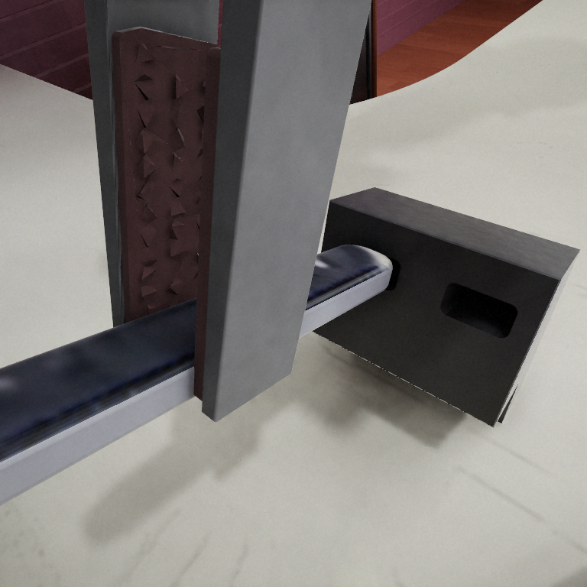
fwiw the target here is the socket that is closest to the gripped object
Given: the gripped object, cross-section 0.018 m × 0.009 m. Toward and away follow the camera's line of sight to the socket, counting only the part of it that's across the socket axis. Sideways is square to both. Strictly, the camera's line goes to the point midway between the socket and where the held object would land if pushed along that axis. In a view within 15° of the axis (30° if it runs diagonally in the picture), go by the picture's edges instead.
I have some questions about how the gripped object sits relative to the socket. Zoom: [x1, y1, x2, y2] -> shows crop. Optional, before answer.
[290, 170, 450, 330]
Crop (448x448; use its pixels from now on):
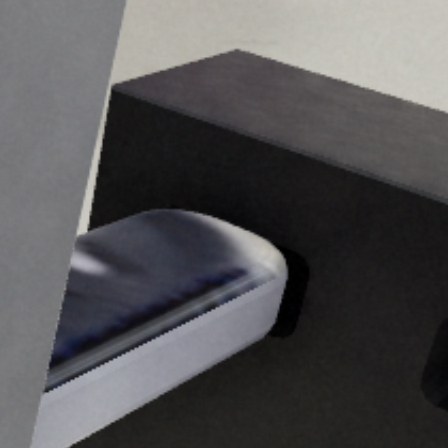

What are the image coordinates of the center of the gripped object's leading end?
(231, 260)

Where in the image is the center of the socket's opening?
(225, 270)

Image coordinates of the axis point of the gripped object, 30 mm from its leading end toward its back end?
(66, 335)

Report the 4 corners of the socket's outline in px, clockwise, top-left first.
(160, 199), (314, 258), (291, 344), (144, 281)

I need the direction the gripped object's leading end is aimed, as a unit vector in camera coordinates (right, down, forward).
[0.63, -0.28, 0.73]

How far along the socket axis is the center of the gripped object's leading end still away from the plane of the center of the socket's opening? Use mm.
3 mm

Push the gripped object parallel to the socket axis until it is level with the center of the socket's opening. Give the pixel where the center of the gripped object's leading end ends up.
(243, 254)

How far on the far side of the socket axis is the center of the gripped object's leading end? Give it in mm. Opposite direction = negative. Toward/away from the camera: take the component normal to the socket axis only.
-3

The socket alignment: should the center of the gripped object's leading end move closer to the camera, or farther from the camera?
farther

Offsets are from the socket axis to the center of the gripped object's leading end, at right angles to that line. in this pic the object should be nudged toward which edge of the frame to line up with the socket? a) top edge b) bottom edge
b

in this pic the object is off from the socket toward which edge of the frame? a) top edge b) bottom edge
a
